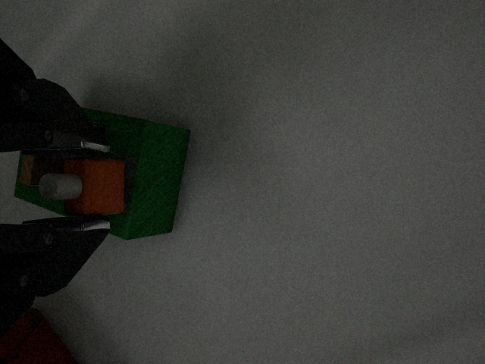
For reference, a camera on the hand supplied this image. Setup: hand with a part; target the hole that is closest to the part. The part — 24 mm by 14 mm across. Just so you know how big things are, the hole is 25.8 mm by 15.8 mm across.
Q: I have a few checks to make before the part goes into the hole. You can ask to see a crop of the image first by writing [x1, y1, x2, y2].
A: [0, 80, 180, 260]
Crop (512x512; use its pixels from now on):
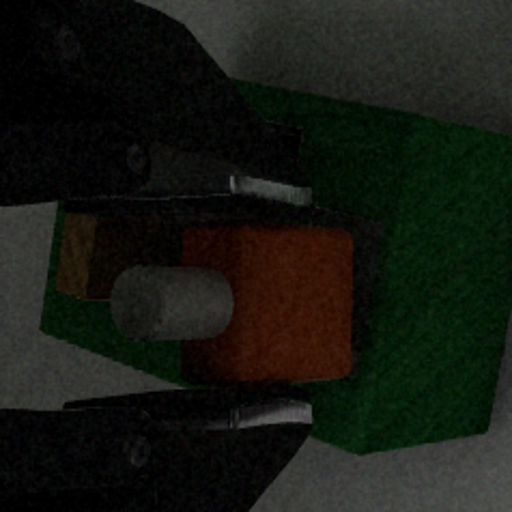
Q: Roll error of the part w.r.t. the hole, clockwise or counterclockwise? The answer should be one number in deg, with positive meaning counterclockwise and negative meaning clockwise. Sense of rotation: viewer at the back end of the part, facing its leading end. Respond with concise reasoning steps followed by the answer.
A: Across its leading end, its midline runs from [324, 373] to [326, 232]
Matched to the hole, that would run from [312, 371] to [338, 234]
So it's rolled about 12° counterclockwise
Answer: +12
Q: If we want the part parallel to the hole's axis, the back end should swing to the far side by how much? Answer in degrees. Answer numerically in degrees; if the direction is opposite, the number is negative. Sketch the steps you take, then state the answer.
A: If it were straight, the part would be seen about 46° from end-on
It's seen about 41° from end-on
Its back end leans 46 - 41 = 5° to the near side, so its leading end points to the far side
Answer: +5
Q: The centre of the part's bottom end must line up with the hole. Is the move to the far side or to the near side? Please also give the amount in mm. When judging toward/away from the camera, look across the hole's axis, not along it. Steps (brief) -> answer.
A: Leading end at [325, 303], hole at [331, 291]
Gap along the axis ≈ 2.8 mm
Pushed straight in, it lands at [338, 303]
Its miss has a component of 7.0 px to the near side
Scale that way ≈ 4.48 px/mm
Offset = 7.0 / 4.48 = 1.6 mm
Answer: 1.6 mm to the far side
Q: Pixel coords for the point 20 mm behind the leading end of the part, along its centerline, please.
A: [230, 303]
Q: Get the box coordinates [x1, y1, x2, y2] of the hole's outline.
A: [283, 203, 381, 381]
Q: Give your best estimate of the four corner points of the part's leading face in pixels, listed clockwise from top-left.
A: [294, 233], [358, 232], [356, 375], [293, 372]
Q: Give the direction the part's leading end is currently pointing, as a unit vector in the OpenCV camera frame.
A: [0.38, 0.01, 0.93]
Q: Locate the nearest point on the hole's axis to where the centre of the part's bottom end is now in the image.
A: [318, 290]
